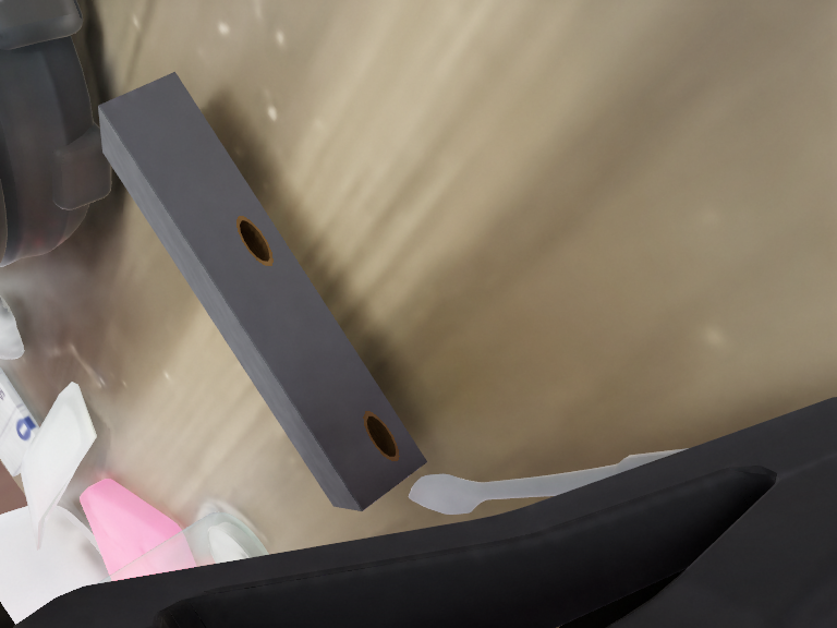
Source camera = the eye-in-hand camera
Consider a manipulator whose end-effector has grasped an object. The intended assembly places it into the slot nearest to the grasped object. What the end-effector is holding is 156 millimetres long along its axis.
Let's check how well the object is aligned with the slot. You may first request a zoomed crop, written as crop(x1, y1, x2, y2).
crop(270, 388, 510, 628)
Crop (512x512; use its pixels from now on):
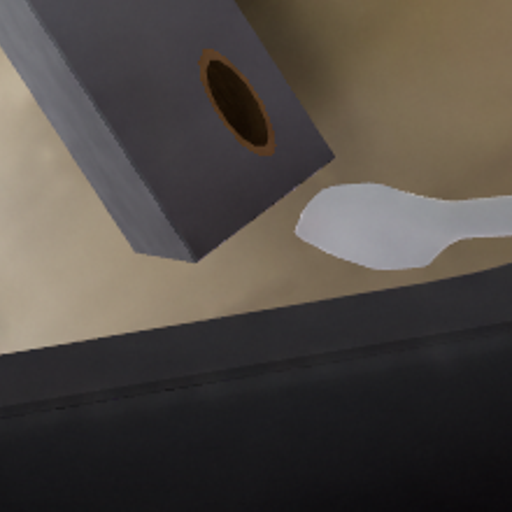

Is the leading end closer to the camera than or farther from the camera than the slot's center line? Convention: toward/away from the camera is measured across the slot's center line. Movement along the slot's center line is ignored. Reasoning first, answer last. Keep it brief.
Leading end at (296, 233), slot at (237, 103)
Gap along the axis ≈ 22.9 mm
Pushed straight in, it lands at (215, 225)
Its miss has a component of 23.3 px closer to the camera
Scale that way ≈ 10.44 px/mm
Offset = 23.3 / 10.44 = 2.2 mm
So: Closer

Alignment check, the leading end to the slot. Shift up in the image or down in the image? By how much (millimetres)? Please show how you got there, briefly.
Leading end at (296, 233), slot at (237, 103)
Gap along the axis ≈ 22.9 mm
Pushed straight in, it lands at (215, 225)
Its miss has a component of 121.6 px down in the image
Scale that way ≈ 11.07 px/mm
Offset = 121.6 / 11.07 = 11.0 mm
So: Up, 11.0 mm

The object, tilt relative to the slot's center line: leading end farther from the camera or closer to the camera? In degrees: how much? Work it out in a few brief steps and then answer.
Leading end at (296, 233)
20 mm back along its center line: (448, 219)
If it were straight, that would be at (392, 242)
The difference has a component of 60.1 px farther from the camera
At about 13.53 px/mm, that's 60.1 / 13.53 = 4.4 mm
Its tail end leans asin(4.4 / 20) = 13° that way, so its leading end points closer to the camera
So: Closer, 13 degrees

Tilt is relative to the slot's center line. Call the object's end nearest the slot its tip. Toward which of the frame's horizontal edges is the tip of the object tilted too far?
Toward the bottom edge

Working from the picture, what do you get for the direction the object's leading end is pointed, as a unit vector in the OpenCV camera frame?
[-0.53, 0.24, 0.81]

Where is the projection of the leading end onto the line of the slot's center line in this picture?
(319, 91)

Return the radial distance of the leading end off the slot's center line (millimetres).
11.2 mm
